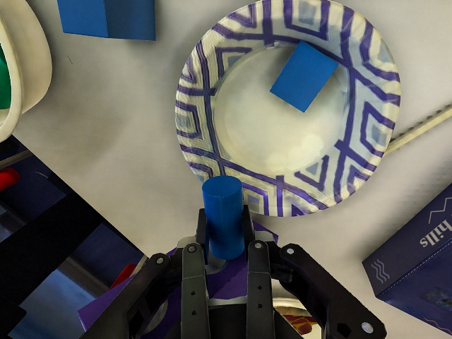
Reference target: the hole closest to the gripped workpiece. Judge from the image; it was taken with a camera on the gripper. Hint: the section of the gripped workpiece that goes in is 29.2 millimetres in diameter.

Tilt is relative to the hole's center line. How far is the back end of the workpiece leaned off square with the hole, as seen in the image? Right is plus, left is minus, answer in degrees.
-7°
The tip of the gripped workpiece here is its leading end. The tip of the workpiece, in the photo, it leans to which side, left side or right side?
right
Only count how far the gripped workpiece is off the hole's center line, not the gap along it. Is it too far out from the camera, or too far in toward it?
Too far out from the camera, 8 mm.
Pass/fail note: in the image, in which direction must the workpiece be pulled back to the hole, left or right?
Left
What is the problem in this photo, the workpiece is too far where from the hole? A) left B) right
B
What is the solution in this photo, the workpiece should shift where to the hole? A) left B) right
A
